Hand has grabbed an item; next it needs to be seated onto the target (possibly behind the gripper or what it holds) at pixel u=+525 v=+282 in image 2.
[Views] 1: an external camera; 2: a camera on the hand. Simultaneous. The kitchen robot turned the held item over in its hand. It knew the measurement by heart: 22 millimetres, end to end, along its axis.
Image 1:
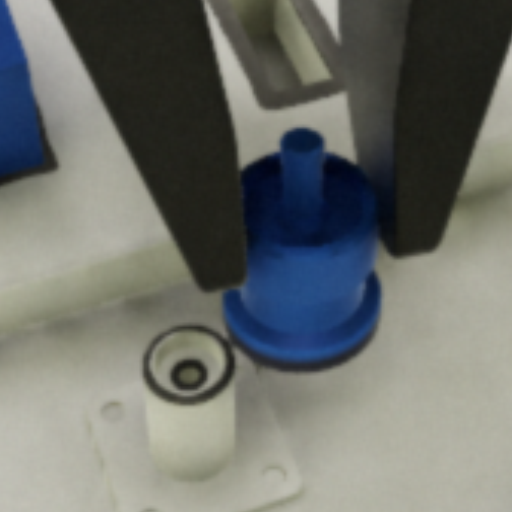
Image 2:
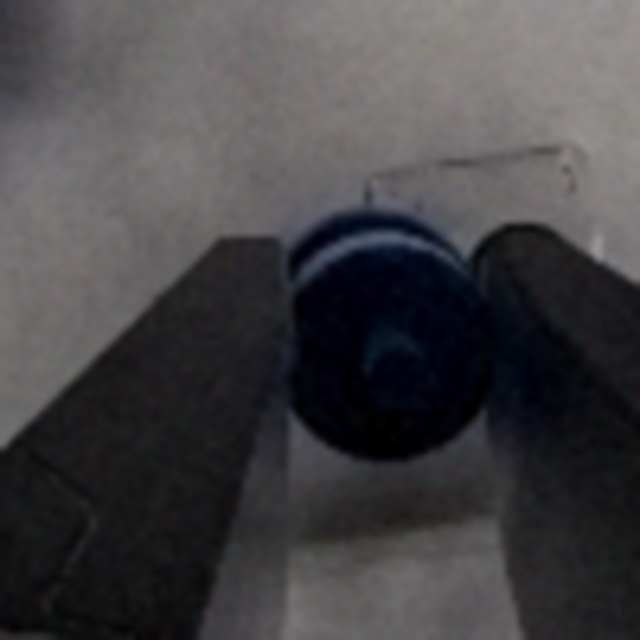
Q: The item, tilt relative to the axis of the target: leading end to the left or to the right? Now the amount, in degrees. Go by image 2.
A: 0°
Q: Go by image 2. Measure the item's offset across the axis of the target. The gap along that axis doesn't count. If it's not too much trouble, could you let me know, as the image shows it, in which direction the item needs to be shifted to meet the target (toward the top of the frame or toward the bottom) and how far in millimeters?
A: Toward the top of the frame, 1.8 mm
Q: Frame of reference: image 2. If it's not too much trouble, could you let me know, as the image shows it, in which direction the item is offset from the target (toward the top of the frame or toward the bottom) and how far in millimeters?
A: Toward the bottom of the frame, 1.8 mm
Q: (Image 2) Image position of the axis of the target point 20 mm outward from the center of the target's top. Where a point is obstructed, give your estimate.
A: (579, 300)
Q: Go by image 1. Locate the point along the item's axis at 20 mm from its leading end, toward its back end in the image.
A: (302, 158)
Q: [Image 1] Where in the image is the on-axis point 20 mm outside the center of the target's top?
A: (181, 229)
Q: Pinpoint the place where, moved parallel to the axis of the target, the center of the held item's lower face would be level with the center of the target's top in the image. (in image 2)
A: (367, 310)
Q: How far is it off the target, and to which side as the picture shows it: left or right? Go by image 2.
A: 11.0 mm to the left
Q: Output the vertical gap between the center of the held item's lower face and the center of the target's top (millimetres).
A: 1.6 mm
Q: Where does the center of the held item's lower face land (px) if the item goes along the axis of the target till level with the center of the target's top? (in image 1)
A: (301, 322)
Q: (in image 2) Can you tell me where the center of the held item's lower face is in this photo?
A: (369, 311)
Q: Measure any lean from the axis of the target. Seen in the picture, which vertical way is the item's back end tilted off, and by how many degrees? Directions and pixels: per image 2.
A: Down, 6°
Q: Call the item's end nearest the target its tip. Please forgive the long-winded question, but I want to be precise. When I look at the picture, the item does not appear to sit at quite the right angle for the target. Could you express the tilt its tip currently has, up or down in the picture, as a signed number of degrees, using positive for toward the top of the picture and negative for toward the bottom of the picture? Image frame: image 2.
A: +6°
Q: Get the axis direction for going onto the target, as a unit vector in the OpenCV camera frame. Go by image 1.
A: [-0.08, 0.68, 0.73]
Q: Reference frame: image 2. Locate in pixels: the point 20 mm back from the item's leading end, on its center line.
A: (396, 373)
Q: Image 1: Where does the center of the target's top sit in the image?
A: (188, 361)
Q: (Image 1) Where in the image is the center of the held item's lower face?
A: (302, 312)
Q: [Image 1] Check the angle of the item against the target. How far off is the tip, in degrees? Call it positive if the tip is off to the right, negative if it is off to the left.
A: +2°
